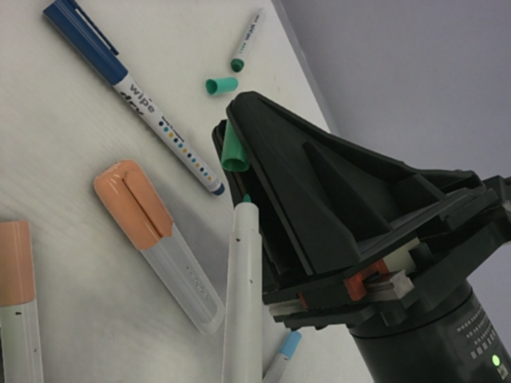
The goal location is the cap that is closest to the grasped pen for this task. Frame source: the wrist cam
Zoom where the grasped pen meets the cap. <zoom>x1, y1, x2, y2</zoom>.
<zoom>180, 120, 360, 300</zoom>
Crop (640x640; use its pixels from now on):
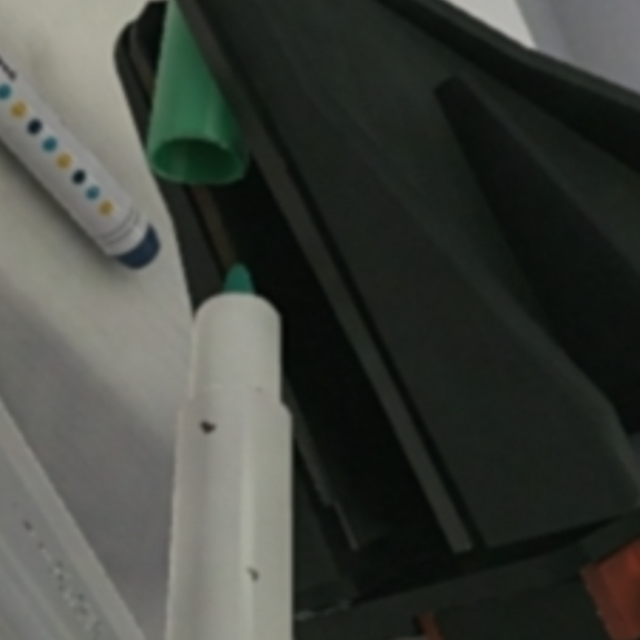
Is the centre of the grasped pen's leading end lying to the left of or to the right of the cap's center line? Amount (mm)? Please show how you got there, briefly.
Leading end at [238, 266], cap at [195, 161]
Gap along the axis ≈ 12.3 mm
Pushed straight in, it lands at [247, 174]
Its miss has a component of 53.3 px to the right
Scale that way ≈ 8.46 px/mm
Offset = 53.3 / 8.46 = 6.3 mm
So: right, 6.3 mm
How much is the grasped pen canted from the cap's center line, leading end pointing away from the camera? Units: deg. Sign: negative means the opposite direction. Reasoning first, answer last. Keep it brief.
If it were straight, the grasped pen would be seen about 64° from end-on
It's seen about 57° from end-on
Its back end leans 64 - 57 = 7° nearer to the camera, so its leading end points further from the camera
So: 7
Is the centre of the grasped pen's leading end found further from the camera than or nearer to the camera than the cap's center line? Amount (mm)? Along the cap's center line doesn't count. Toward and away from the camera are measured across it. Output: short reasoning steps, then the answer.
Leading end at [238, 266], cap at [195, 161]
Gap along the axis ≈ 12.3 mm
Pushed straight in, it lands at [247, 174]
Its miss has a component of 6.9 px further from the camera
Scale that way ≈ 4.35 px/mm
Offset = 6.9 / 4.35 = 1.6 mm
So: further, 1.6 mm
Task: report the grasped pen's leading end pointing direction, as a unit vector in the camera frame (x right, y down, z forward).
[0.01, -0.83, 0.56]
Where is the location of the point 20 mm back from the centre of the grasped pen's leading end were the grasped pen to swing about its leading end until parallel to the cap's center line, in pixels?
[221, 433]
